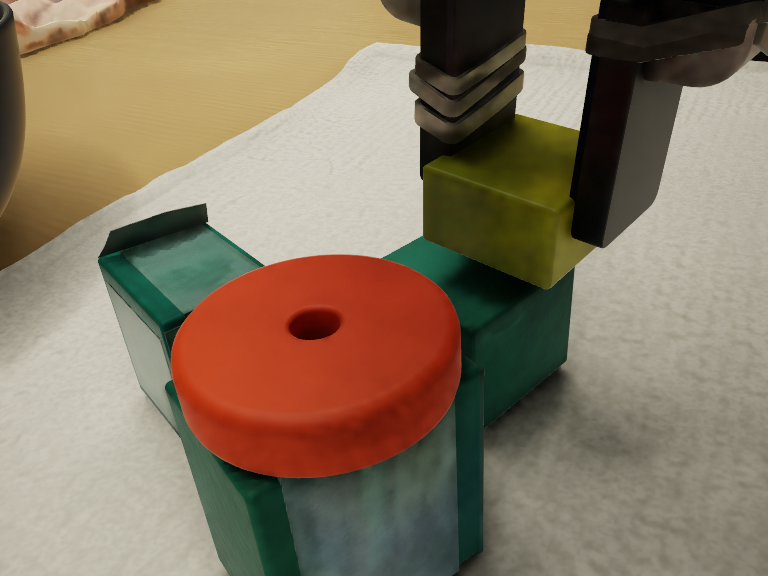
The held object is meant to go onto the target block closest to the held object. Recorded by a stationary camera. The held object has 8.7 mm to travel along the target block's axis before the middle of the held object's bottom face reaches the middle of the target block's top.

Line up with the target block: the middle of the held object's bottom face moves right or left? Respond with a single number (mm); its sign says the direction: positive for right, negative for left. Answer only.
-11.6
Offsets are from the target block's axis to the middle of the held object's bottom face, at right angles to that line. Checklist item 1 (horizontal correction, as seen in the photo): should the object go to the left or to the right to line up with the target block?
Left
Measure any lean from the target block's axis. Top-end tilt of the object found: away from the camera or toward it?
The top end is tilted 2.5° toward the camera.
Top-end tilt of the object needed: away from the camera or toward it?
The top end needs tilting 2.5° away from the camera.
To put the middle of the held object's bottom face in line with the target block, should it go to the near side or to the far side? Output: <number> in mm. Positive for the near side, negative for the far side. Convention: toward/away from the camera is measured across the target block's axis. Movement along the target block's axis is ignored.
-1.4
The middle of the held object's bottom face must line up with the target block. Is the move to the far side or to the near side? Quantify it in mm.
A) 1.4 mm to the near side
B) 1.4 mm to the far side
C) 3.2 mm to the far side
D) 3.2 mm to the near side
B
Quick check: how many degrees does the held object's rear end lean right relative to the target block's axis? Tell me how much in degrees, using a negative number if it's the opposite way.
2.6
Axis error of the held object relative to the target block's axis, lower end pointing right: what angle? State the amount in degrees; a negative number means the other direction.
-2.6
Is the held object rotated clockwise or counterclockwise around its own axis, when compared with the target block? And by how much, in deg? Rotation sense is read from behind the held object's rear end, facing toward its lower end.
5.0° counterclockwise
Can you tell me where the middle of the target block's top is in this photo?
x=464, y=265
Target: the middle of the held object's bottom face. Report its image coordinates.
x=526, y=229
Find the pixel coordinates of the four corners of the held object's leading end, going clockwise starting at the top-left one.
x=420, y=239, x=509, y=180, x=629, y=220, x=547, y=293
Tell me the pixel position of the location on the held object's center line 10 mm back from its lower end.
x=531, y=181
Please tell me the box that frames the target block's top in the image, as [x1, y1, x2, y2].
[351, 213, 578, 333]
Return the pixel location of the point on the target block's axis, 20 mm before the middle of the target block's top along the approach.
x=463, y=171
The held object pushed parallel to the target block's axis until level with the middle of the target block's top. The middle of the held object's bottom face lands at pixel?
x=524, y=269
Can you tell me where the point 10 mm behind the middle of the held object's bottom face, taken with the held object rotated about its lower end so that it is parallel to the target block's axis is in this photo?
x=528, y=180
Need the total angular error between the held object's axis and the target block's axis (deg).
3.6
